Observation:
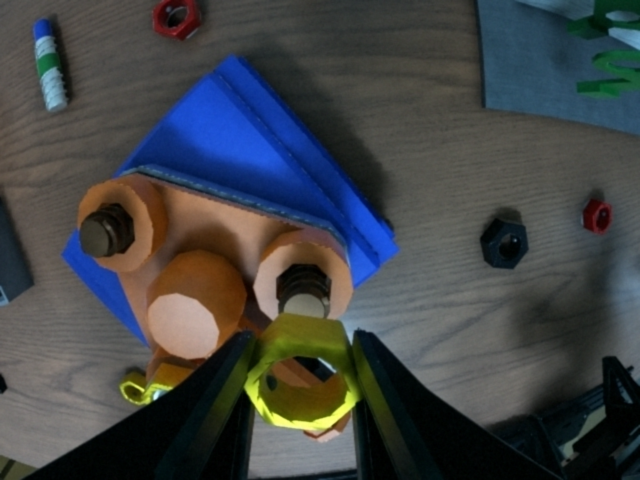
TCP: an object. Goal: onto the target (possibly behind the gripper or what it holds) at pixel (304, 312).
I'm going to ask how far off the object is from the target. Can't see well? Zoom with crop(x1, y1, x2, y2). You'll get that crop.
crop(230, 250, 390, 410)
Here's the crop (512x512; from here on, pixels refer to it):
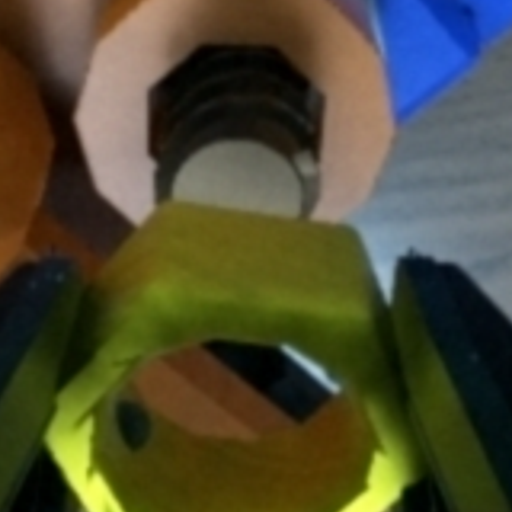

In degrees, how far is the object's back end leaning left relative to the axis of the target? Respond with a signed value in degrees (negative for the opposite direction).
1.2

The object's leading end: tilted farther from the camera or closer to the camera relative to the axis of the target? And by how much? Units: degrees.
4.6° farther

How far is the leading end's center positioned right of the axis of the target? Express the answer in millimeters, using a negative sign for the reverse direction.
-0.2

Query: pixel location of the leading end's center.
[236, 346]

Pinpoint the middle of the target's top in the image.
[237, 199]

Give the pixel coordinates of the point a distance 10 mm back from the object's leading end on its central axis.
[234, 409]

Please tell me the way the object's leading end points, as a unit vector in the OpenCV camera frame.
[-0.03, -0.23, 0.97]

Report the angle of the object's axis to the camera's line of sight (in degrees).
33.8

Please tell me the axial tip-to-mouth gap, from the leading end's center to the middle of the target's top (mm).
28.1

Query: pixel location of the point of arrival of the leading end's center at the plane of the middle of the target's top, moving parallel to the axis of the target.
[235, 199]
